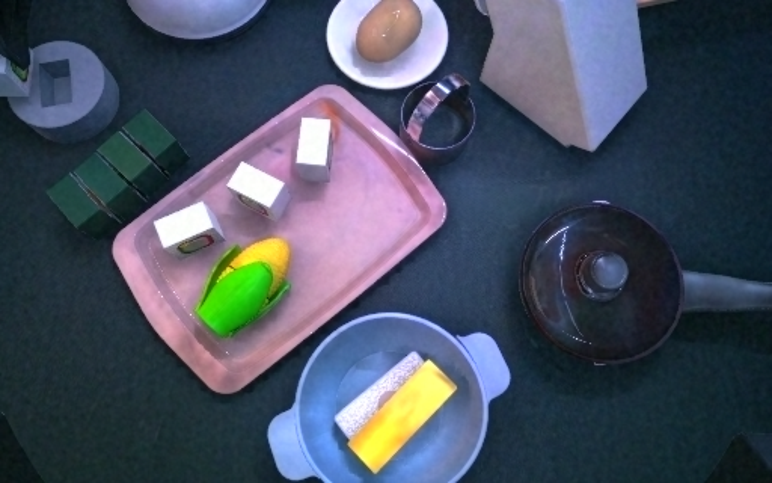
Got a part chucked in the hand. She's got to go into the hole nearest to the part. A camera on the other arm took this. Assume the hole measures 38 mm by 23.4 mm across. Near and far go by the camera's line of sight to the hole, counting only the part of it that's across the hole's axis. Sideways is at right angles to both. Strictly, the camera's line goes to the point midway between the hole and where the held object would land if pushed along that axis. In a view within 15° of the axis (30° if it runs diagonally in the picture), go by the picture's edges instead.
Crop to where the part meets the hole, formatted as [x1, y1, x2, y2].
[0, 0, 160, 160]
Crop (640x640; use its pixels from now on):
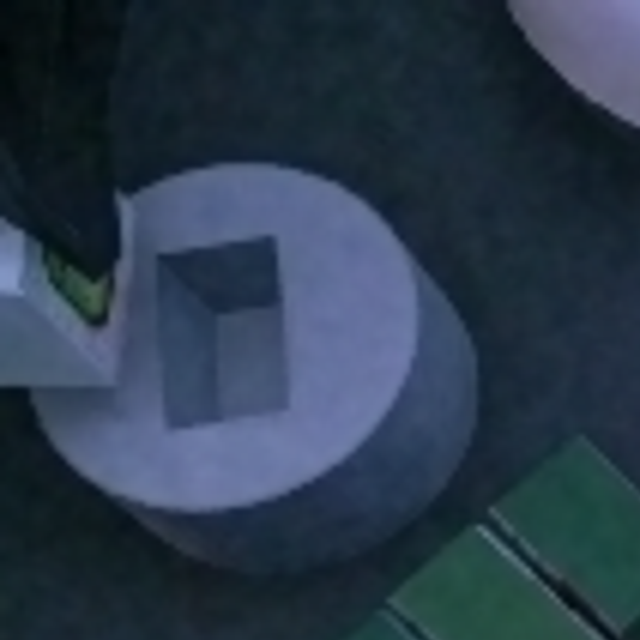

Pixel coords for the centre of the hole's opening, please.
(221, 332)

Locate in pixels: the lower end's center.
(68, 298)

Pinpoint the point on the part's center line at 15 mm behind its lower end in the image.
(27, 257)

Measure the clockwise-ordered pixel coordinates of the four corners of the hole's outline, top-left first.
(152, 255), (276, 234), (291, 410), (164, 432)

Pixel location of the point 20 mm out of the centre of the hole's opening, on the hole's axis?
(164, 275)

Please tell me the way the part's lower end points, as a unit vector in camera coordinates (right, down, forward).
[-0.11, 0.22, 0.97]

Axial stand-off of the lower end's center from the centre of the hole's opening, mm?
7.3 mm

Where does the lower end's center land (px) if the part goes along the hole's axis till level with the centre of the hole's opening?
(90, 318)

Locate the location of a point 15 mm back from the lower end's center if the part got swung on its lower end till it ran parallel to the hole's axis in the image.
(20, 254)

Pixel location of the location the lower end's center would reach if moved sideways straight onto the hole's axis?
(201, 312)

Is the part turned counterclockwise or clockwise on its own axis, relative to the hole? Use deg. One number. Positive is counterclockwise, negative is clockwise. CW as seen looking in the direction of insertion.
-9

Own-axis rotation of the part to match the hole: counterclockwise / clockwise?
Counterclockwise

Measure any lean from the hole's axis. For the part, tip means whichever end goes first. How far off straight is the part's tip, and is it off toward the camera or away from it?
5°, away from the camera

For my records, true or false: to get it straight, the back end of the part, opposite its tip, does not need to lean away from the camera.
False

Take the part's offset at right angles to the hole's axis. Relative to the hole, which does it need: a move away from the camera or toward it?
toward

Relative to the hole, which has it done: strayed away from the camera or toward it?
away
